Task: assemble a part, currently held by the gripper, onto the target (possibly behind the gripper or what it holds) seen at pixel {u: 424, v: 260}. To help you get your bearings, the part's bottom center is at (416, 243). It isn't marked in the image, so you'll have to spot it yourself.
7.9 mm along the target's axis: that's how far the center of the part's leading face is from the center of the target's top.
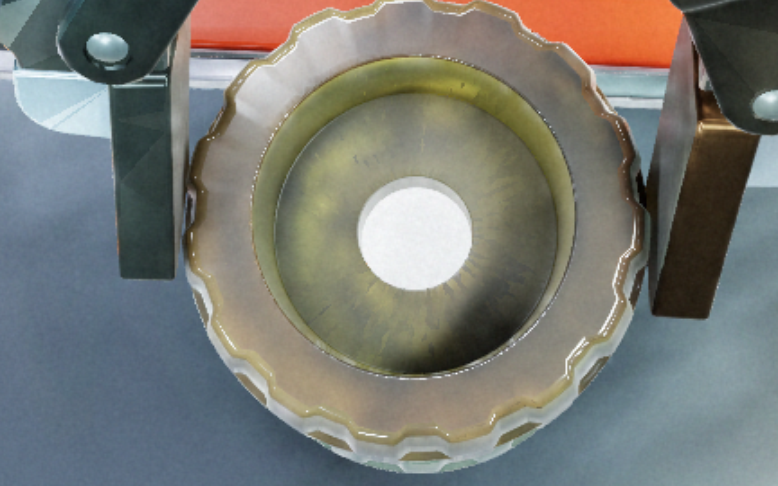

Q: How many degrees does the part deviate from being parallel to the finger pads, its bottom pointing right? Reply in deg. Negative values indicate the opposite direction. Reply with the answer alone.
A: 3

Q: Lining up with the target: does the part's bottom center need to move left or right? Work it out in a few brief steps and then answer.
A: Bottom at (416, 243), target at (424, 260)
Gap along the axis ≈ 7.9 mm
Pushed straight on, it lands at (417, 248)
Its miss has a component of 7.3 px left
Scale that way ≈ 7.06 px/mm
Offset = 7.3 / 7.06 = 1.0 mm
Answer: right

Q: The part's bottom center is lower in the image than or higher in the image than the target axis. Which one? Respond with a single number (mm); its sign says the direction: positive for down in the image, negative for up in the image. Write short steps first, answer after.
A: Bottom at (416, 243), target at (424, 260)
Gap along the axis ≈ 7.9 mm
Pushed straight on, it lands at (417, 248)
Its miss has a component of 12.0 px up in the image
Scale that way ≈ 7.0 px/mm
Offset = 12.0 / 7.0 = 1.7 mm
Answer: -1.7

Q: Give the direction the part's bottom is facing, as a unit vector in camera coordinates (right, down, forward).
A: [0.10, 0.07, 0.99]

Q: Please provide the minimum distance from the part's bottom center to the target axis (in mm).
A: 2.0 mm
